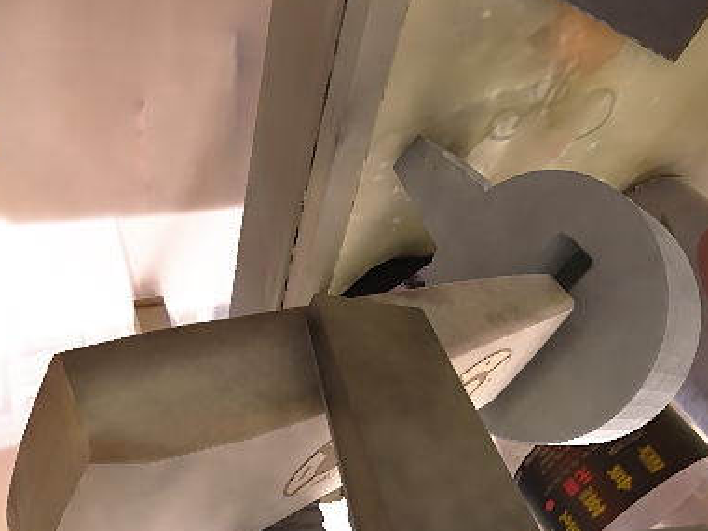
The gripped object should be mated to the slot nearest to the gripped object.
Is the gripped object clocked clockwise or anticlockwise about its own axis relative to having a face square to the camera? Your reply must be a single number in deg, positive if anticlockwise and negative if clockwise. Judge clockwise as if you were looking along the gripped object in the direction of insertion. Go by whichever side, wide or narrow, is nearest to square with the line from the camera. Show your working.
Across its leading end, its midline runs from (506,323) to (534,355)
Square to the camera, that would run from (512,319) to (528,360)
So it's rolled about 25° anticlockwise
=> 25

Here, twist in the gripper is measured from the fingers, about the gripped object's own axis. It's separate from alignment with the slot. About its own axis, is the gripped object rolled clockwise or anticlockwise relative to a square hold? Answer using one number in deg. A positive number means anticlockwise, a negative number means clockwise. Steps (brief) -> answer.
Across its leading end, its midline runs from (506,323) to (534,355)
Square in the fingers, that would run from (506,324) to (535,355)
So it's rolled about 2° clockwise
=> -2

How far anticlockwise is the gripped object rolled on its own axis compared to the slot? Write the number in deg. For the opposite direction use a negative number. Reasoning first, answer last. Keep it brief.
Across its leading end, its midline runs from (506,323) to (534,355)
Matched to the slot, that would run from (506,324) to (535,355)
So it's rolled about 2° clockwise
=> -2

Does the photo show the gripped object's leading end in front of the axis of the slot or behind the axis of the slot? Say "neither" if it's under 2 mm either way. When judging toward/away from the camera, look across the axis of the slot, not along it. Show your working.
Leading end at (520,339), slot at (527,299)
Gap along the axis ≈ 6.5 mm
Pushed straight in, it lands at (530,341)
Its miss has a component of 13.6 px toward the viewer
Scale that way ≈ 2.74 px/mm
Offset = 13.6 / 2.74 = 5.0 mm
=> In front

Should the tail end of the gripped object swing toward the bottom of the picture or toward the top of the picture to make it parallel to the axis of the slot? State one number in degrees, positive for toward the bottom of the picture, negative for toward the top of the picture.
-17

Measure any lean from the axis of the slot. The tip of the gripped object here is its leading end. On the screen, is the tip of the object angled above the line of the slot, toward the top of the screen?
Yes

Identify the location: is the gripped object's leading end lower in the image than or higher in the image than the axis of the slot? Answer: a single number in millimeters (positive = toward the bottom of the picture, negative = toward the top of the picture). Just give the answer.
12.6

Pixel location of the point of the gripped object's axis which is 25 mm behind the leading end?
(472,356)

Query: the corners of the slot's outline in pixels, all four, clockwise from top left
(563,228), (595,262), (491,369), (466,333)

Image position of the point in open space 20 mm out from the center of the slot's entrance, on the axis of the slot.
(493,289)

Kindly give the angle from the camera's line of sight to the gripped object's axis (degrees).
34

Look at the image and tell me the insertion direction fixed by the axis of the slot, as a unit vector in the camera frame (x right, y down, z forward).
[0.63, 0.24, 0.74]

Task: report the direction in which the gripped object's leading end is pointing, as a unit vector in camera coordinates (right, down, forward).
[0.66, -0.05, 0.75]

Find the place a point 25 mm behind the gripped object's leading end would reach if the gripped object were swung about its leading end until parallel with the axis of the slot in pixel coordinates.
(474,329)

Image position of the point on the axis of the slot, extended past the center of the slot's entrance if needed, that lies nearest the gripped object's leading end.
(516,296)
